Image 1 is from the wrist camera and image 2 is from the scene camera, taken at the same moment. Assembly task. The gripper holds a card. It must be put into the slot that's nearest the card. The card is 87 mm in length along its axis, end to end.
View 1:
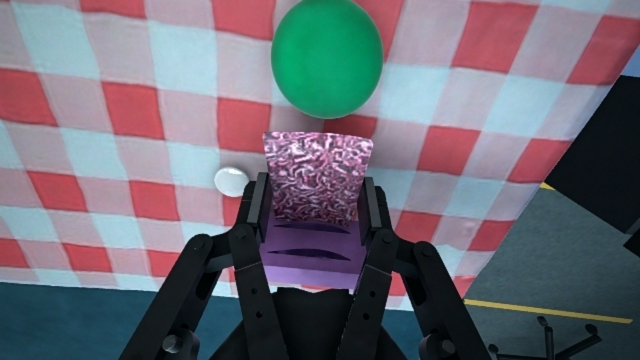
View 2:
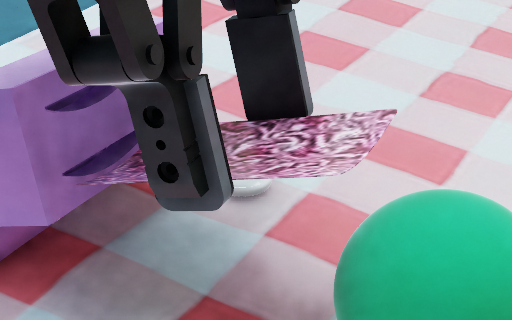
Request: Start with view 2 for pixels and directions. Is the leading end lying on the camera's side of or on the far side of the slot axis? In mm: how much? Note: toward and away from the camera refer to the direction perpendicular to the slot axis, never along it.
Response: Far side, 0.5 mm
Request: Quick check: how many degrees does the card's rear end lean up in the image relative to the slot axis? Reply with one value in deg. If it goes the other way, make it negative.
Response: 0
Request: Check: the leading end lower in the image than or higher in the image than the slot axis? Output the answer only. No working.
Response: Lower
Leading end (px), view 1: (312, 222)
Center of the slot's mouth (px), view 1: (312, 226)
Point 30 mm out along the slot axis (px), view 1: (313, 203)
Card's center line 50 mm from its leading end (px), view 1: (315, 180)
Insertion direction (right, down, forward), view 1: [-0.06, 0.64, 0.76]
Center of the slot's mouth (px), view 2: (117, 150)
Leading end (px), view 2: (122, 158)
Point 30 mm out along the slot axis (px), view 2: (196, 146)
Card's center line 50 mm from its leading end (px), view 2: (258, 150)
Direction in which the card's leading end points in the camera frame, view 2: [-0.89, 0.05, 0.46]
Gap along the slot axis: 1.4 mm
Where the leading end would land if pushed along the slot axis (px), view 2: (119, 158)
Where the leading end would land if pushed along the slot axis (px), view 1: (312, 223)
